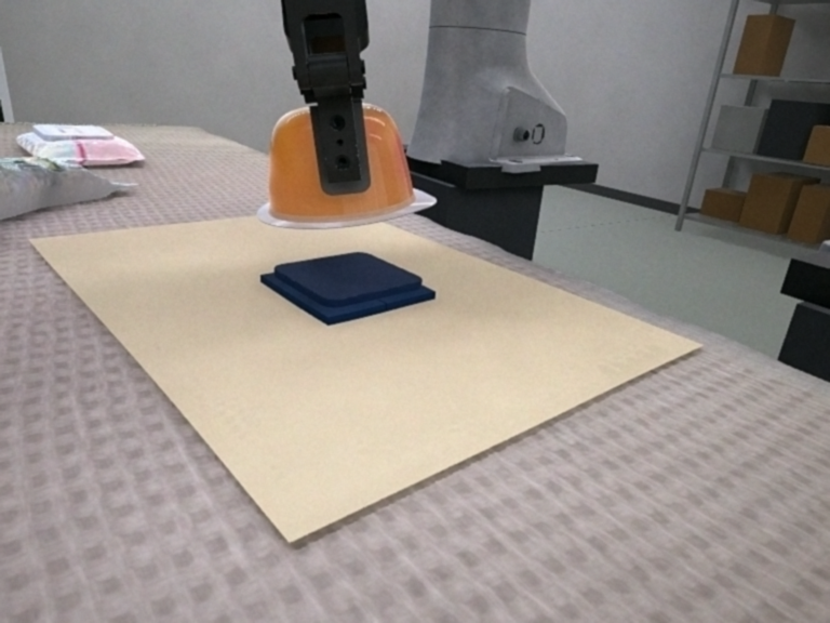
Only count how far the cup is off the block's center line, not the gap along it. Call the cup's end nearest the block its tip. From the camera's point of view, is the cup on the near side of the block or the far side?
The far side.
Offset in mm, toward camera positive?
-10.6 mm
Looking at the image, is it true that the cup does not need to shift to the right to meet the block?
No
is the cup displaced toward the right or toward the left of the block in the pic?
toward the left
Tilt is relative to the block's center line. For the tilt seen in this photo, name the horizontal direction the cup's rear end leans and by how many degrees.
Left, 8°
